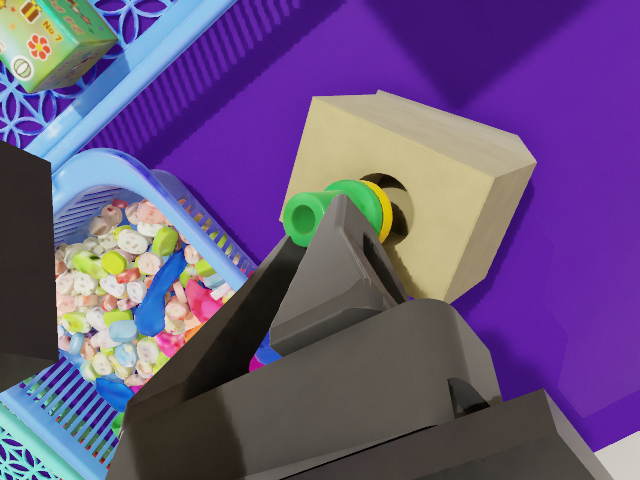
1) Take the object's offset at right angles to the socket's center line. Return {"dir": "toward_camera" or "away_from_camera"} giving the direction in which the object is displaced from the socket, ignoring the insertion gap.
{"dir": "away_from_camera"}

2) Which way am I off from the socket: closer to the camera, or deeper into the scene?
Deeper into the scene.

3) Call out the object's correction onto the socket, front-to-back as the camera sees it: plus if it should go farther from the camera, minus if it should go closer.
-2.6 mm

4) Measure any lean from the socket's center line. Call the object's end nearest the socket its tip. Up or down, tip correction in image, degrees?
Up 8°

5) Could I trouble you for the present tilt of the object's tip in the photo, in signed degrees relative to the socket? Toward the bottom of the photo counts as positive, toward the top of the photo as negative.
+8°
